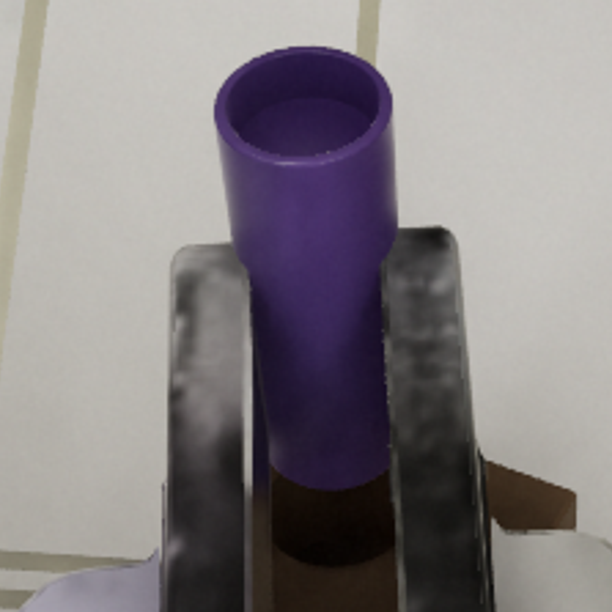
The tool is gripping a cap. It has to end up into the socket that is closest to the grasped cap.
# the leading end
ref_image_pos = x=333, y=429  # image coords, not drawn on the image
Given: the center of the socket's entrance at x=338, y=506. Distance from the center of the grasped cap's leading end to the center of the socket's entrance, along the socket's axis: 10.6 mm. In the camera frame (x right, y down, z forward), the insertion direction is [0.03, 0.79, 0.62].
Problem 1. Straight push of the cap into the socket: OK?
No. Swing the cap's rear end 9 degrees farther from the camera, pivoting on its leading end. Move the cap 0.6 mm closer to the camera. Then push it straight in.
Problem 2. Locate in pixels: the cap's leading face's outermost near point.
x=339, y=491
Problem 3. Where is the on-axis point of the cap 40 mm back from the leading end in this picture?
x=306, y=138
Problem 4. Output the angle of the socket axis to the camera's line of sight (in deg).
42 degrees
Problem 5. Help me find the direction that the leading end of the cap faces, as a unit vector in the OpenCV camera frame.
[0.01, 0.68, 0.73]
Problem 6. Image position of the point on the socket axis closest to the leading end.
x=331, y=434
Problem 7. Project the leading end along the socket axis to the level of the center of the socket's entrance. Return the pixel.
x=340, y=502
